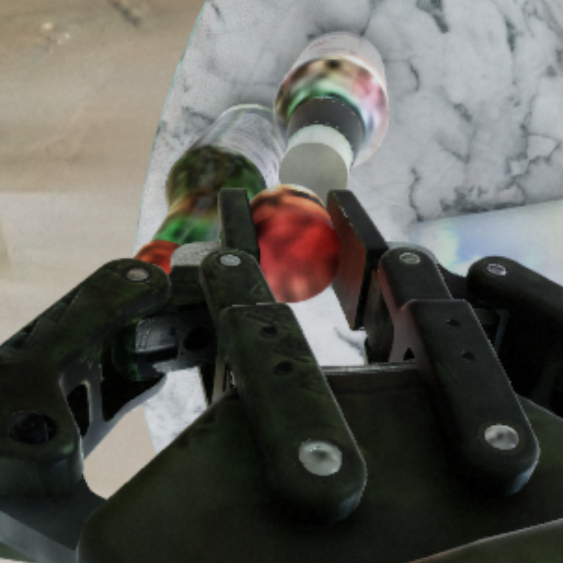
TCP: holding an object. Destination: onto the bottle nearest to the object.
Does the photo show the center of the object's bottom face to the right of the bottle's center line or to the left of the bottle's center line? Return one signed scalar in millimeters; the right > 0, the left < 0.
-3.6
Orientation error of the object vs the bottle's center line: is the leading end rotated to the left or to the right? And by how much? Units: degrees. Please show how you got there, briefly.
Leading end at (283, 226)
10 mm back along its center line: (289, 242)
If it were straight, that would be at (277, 241)
The difference has a component of 11.0 px to the right
At about 3.85 px/mm, that's 11.0 / 3.85 = 2.9 mm
Its tail end leans asin(2.9 / 10) = 17° that way, so its leading end points to the left
Final answer: left, 17°
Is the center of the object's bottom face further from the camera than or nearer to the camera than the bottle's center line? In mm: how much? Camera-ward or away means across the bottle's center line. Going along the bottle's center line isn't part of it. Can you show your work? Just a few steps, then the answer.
Leading end at (283, 226), bottle at (313, 176)
Gap along the axis ≈ 21.9 mm
Pushed straight on, it lands at (293, 197)
Its miss has a component of 26.3 px further from the camera
Scale that way ≈ 3.1 px/mm
Offset = 26.3 / 3.1 = 8.5 mm
Final answer: further, 8.5 mm
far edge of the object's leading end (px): (271, 265)
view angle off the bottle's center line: 20°
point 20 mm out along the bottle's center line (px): (306, 200)
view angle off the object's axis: 27°
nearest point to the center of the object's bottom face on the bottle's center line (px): (305, 203)
